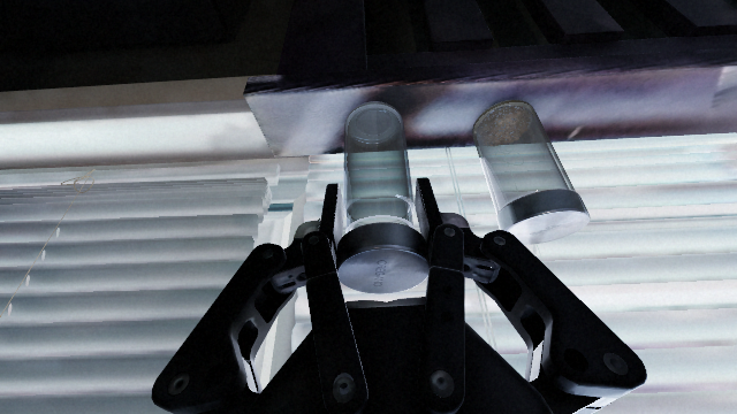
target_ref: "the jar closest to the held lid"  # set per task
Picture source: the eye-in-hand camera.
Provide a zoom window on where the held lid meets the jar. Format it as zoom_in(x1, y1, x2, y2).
zoom_in(320, 170, 470, 320)
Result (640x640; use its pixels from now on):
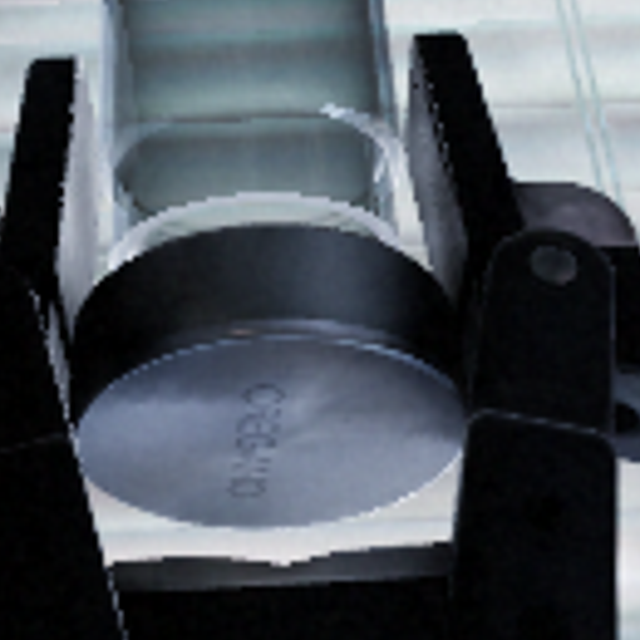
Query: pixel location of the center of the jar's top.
[255, 263]
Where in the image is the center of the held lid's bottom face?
[263, 340]
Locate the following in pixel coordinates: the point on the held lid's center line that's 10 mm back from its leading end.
[267, 416]
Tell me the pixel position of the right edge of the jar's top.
[401, 256]
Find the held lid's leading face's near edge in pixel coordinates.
[256, 220]
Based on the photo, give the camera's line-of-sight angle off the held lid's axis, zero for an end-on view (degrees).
57
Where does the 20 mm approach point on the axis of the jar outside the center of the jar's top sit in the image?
[262, 409]
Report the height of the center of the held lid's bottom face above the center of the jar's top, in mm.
16
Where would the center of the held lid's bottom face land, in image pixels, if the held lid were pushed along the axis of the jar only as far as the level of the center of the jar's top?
[256, 218]
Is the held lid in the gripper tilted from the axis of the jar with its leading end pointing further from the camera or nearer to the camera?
further
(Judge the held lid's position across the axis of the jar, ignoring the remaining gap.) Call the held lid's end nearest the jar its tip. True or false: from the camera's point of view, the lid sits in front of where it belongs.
True
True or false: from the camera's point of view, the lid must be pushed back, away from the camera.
True
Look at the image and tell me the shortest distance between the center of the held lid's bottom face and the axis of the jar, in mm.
13
